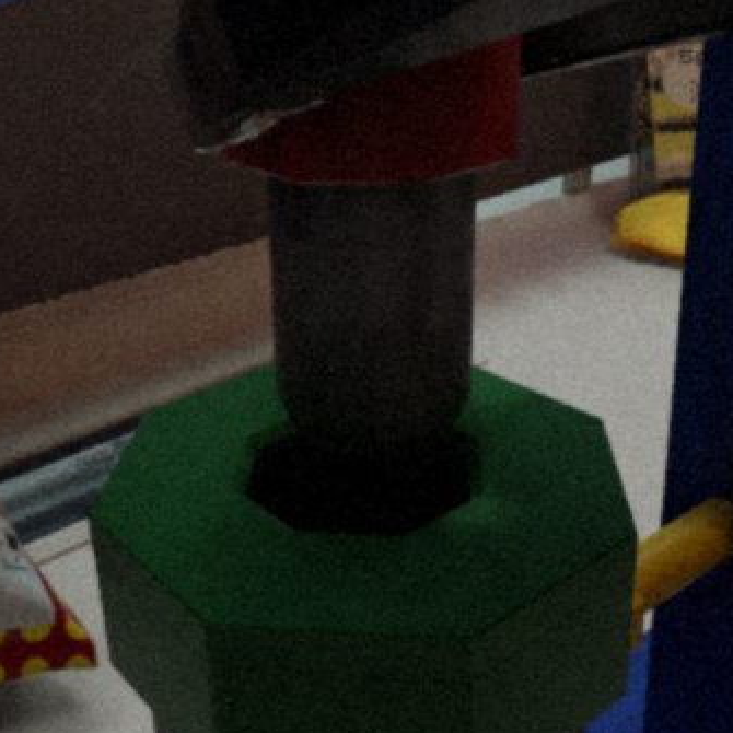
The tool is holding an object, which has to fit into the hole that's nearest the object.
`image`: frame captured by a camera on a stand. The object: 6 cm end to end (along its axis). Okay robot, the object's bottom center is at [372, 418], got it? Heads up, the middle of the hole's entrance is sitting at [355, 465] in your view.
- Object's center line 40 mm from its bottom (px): [369, 115]
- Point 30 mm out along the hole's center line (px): [349, 235]
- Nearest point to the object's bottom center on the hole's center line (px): [355, 449]
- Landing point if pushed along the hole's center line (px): [373, 433]
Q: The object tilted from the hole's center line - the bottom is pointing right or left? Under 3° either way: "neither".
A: neither
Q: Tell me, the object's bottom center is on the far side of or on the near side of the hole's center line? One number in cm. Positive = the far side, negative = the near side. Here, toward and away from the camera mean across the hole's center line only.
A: +0.80
